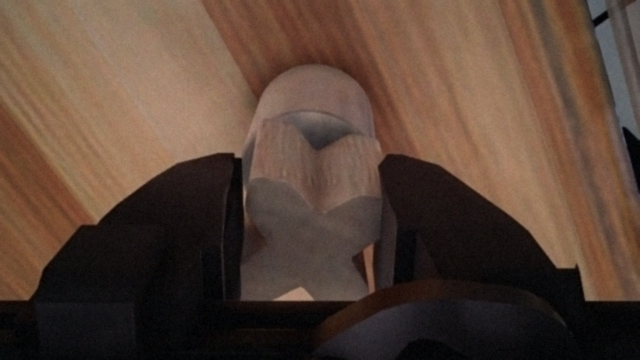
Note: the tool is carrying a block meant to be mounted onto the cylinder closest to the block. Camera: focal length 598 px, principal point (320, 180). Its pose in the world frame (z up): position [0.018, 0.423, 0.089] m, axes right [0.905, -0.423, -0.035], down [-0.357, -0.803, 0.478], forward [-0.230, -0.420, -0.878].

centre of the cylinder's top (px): (308, 174)
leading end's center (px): (308, 183)
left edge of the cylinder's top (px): (239, 167)
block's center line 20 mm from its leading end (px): (309, 237)
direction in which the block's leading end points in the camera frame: [-0.02, -0.47, 0.88]
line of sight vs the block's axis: 28°
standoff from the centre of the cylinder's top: 0.003 m
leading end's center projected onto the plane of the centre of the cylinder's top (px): (309, 175)
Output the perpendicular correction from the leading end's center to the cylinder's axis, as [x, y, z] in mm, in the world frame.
[-0.1, 0.2, 0.0]
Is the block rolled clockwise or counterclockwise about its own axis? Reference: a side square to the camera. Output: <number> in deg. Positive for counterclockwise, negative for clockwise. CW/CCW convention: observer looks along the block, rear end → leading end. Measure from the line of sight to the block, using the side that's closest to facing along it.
-12
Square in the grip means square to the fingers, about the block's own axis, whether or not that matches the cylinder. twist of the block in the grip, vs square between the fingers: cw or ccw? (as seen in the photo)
cw
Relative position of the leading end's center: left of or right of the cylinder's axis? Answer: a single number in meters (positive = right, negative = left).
0.000
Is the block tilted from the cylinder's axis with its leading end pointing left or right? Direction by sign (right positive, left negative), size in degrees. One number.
-3
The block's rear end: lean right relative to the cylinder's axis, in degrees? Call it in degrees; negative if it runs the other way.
3
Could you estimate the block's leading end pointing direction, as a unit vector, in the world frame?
[-0.06, 0.01, -1.00]
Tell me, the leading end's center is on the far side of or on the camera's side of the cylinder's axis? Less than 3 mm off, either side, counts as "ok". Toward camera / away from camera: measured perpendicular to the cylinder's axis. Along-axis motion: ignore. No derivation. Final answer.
ok
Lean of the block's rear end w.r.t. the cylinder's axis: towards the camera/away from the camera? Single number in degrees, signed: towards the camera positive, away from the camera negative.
1
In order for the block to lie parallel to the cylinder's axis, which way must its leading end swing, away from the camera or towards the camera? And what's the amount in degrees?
towards, 1°
